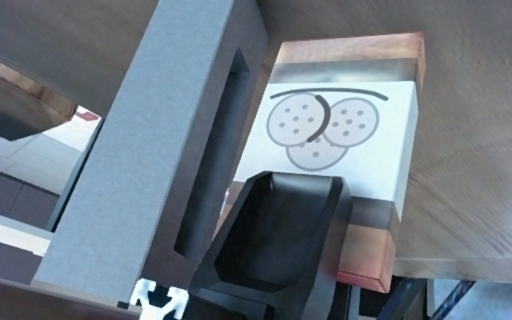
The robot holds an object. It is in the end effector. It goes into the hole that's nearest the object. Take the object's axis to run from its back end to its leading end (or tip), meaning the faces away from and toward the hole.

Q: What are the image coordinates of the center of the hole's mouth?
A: x=218, y=146
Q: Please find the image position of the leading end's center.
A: x=259, y=141
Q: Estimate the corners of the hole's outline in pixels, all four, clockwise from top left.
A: x=237, y=43, x=250, y=73, x=196, y=263, x=172, y=250
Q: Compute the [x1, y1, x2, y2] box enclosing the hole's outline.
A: [172, 43, 250, 263]
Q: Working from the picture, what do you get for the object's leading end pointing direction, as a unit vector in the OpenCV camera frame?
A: [-0.87, -0.08, 0.49]
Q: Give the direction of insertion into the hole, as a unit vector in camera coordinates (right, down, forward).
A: [-0.94, -0.08, 0.34]
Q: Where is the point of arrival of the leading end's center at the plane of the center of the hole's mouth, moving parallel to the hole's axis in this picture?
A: x=220, y=138
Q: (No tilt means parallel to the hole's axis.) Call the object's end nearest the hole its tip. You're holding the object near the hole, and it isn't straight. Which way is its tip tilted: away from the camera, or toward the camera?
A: away
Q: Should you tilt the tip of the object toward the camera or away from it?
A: toward
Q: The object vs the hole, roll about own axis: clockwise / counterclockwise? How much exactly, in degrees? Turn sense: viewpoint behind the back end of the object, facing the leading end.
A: clockwise, 1°
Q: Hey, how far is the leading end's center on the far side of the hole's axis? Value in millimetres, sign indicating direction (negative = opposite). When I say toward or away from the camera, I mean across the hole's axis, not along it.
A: 1.6
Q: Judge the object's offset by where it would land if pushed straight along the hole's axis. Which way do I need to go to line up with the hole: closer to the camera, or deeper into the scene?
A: Closer to the camera.
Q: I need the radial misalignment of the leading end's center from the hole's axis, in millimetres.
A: 3.3 mm
